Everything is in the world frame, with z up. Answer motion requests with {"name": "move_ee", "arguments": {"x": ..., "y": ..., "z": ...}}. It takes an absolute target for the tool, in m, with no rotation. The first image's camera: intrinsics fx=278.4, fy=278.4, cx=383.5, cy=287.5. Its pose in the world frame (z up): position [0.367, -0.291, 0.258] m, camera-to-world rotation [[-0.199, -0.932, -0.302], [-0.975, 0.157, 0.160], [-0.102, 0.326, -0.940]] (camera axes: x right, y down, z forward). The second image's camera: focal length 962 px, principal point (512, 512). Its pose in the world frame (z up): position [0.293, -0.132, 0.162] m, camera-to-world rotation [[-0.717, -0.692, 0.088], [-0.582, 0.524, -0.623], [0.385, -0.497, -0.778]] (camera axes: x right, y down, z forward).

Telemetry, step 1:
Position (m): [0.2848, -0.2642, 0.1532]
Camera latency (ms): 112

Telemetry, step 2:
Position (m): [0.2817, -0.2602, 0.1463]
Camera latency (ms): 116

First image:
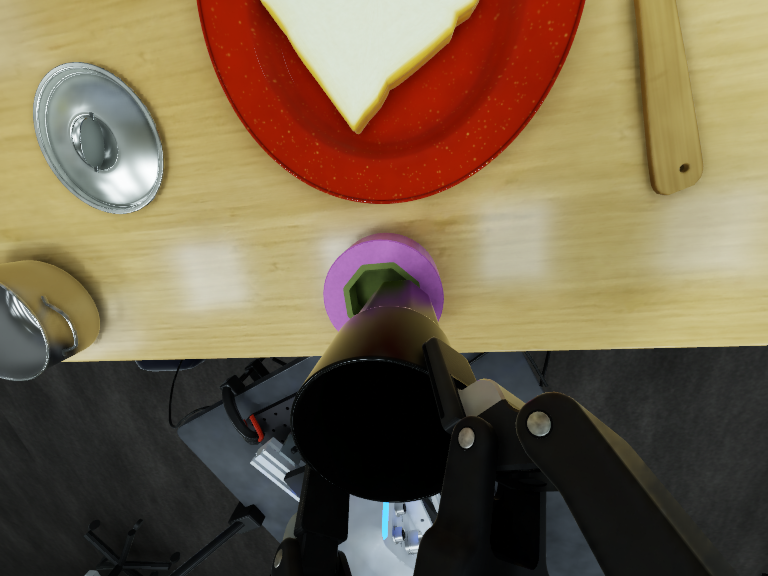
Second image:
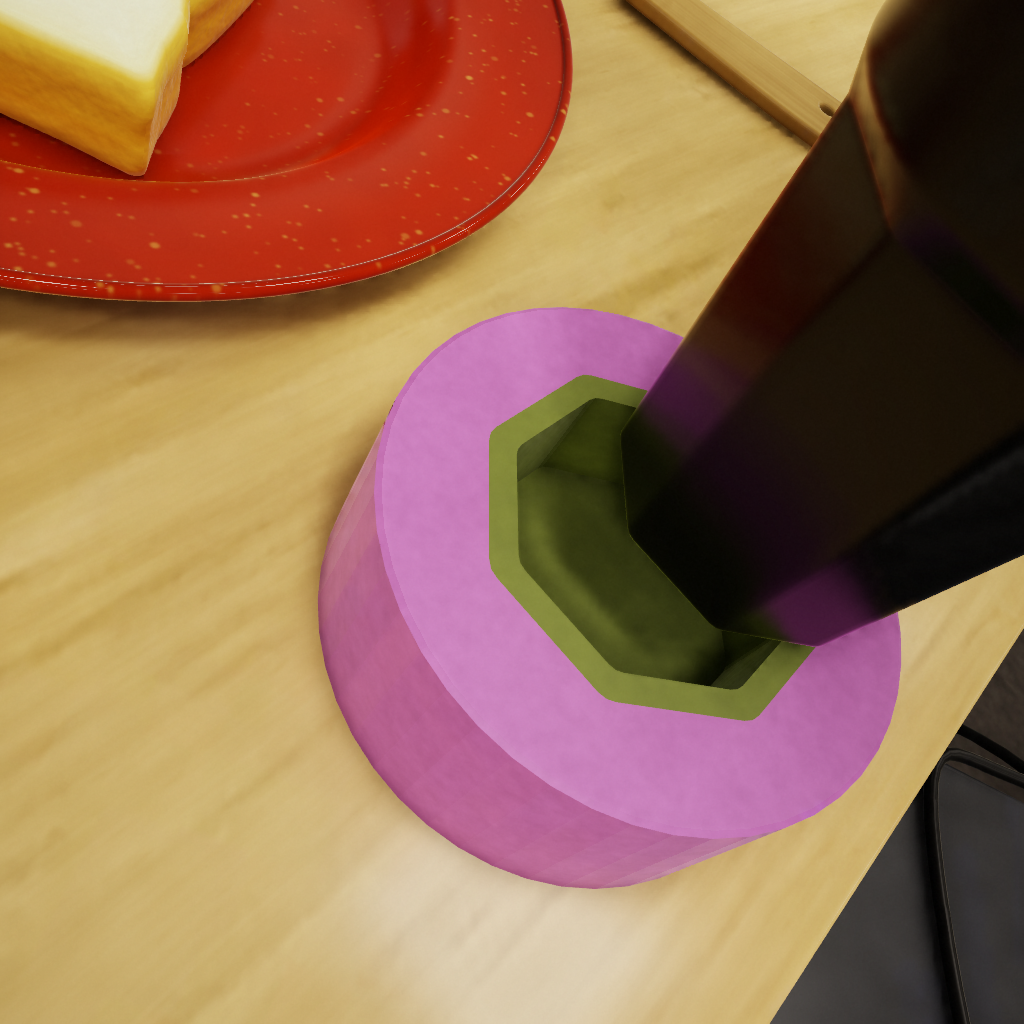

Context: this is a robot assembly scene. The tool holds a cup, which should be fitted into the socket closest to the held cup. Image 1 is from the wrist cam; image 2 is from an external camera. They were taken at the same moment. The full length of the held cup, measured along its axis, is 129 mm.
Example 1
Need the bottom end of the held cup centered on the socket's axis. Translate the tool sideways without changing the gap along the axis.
{"name": "move_ee", "arguments": {"x": 0.2898, "y": -0.2464, "z": 0.1463}}
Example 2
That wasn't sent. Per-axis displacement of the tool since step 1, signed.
[-0.0031, 0.0040, -0.0069]
